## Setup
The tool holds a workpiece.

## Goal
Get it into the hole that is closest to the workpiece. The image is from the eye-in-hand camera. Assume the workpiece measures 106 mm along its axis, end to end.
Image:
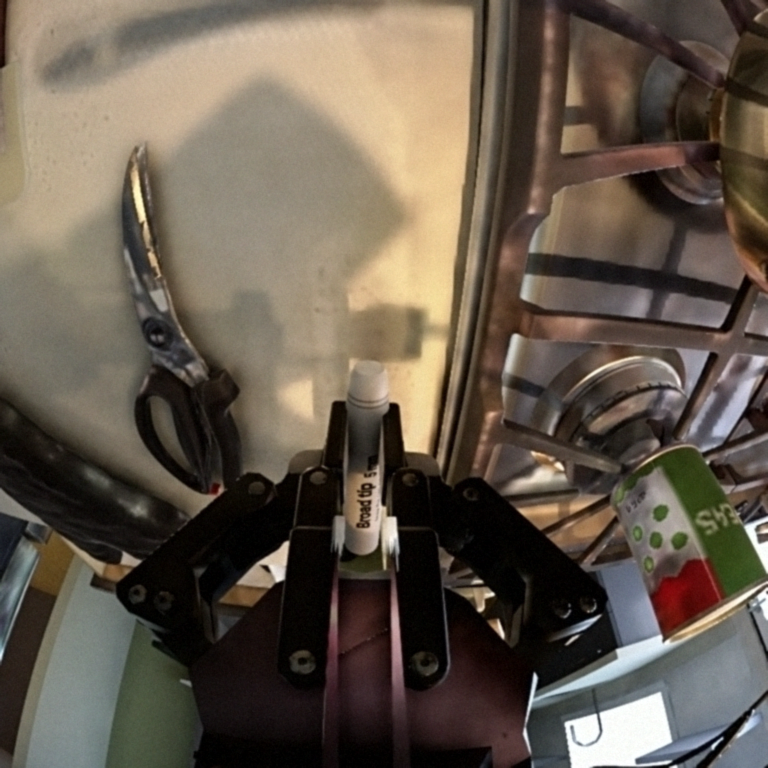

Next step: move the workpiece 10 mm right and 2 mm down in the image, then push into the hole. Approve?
No. That move goes the wrong way. Swing the workpiece's tail end 2.6 degrees left and 27.8 degrees down in the image, pivoting on its leading end. Move the workpiece 10 mm left and 2 mm down in the image. Then guide it straight in.
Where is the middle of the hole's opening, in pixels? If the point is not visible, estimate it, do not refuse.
(343, 545)
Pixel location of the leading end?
(361, 541)
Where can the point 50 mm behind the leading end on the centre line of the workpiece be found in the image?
(363, 477)
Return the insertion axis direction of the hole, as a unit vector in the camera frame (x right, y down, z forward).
[-0.02, 0.50, 0.87]
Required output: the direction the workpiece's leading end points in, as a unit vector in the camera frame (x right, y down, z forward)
[-0.06, 0.84, 0.53]
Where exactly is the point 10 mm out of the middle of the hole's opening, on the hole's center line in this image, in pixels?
(342, 543)
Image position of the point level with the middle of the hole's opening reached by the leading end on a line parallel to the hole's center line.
(361, 542)
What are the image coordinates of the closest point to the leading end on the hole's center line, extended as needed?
(342, 543)
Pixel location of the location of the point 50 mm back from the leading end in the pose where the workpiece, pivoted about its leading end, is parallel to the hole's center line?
(356, 526)
